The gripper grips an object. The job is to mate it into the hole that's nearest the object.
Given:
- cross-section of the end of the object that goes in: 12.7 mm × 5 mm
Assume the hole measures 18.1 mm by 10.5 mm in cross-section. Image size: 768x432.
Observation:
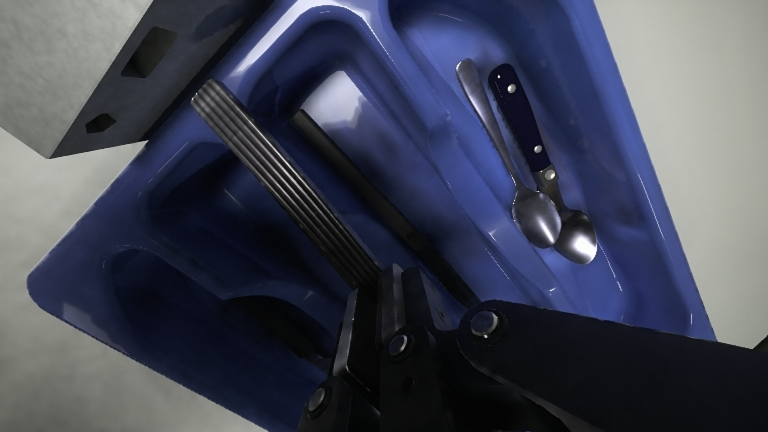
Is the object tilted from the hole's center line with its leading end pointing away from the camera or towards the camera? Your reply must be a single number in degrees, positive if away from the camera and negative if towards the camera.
7

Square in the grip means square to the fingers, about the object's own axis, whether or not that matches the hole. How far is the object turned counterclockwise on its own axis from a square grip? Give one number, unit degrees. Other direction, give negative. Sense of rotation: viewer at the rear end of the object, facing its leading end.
3

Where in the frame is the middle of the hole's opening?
x=150, y=54

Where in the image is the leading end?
x=204, y=90

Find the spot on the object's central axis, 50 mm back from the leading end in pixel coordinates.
x=313, y=213

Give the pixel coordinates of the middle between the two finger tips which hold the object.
x=389, y=295

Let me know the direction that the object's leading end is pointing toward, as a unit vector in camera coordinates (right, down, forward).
[-0.62, -0.76, -0.20]

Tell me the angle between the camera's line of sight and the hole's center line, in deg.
63°

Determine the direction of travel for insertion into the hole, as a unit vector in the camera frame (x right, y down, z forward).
[-0.65, -0.68, -0.33]

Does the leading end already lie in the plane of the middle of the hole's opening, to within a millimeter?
no

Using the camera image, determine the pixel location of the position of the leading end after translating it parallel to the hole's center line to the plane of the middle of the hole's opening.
x=158, y=47
